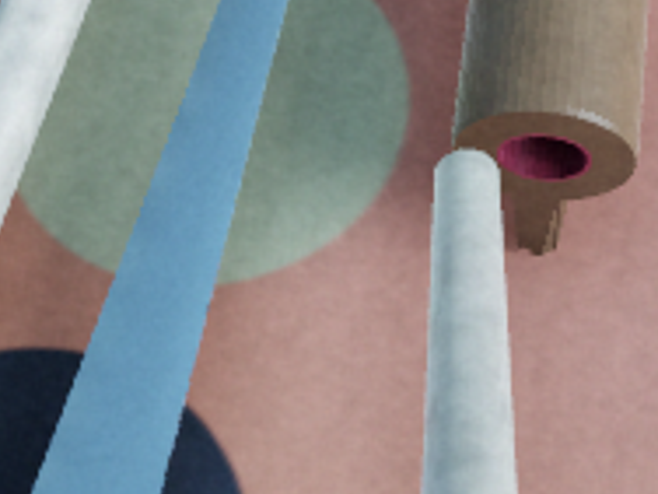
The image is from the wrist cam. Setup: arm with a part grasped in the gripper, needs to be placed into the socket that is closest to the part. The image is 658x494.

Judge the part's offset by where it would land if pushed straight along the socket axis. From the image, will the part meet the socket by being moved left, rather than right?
No
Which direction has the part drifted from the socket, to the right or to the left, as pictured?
It has drifted to the left.
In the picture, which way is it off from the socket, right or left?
left
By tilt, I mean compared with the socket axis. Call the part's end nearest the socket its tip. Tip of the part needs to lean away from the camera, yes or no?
No
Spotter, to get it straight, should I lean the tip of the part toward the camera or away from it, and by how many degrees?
Toward the camera, 28.9°
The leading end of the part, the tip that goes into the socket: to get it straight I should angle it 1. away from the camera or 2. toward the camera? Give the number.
2
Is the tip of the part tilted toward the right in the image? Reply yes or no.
no
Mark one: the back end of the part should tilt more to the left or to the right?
left
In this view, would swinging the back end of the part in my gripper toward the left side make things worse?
No
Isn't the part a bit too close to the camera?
Yes
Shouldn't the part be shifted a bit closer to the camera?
No
